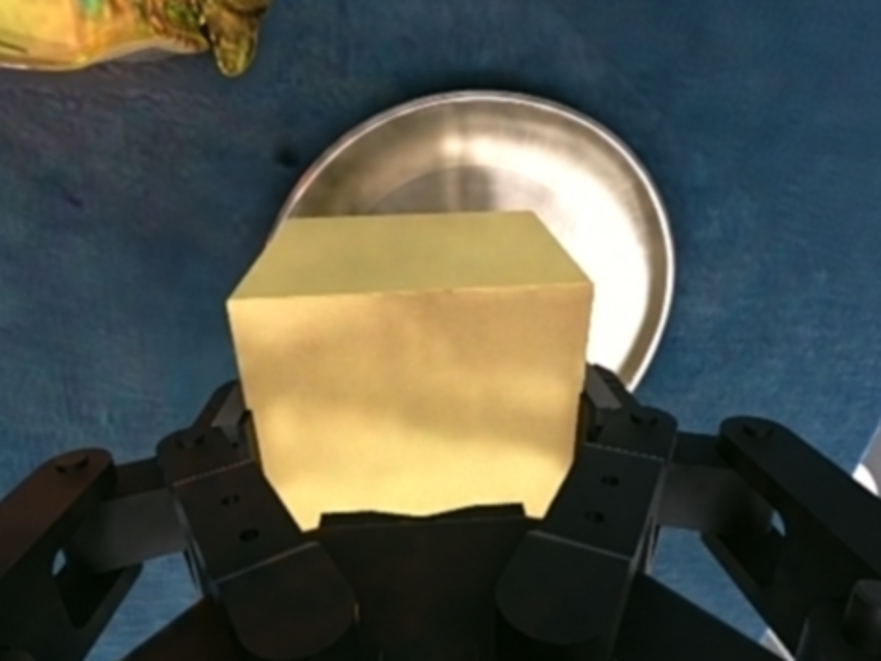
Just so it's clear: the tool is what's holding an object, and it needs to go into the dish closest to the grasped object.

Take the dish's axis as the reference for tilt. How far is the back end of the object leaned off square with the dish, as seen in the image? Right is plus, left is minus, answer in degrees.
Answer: -4°
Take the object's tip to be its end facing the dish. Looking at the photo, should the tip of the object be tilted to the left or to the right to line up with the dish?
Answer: To the left.
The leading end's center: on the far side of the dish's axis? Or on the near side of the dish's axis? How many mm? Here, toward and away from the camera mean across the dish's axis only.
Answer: near side, 7.0 mm
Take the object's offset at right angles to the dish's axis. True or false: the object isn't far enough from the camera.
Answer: True
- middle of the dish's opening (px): (473, 322)
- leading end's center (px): (415, 325)
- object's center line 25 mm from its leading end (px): (417, 359)
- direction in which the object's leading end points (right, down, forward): [-0.05, -0.46, 0.89]
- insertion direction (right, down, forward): [-0.11, -0.45, 0.89]
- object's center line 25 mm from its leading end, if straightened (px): (422, 358)
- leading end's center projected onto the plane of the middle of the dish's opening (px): (414, 322)
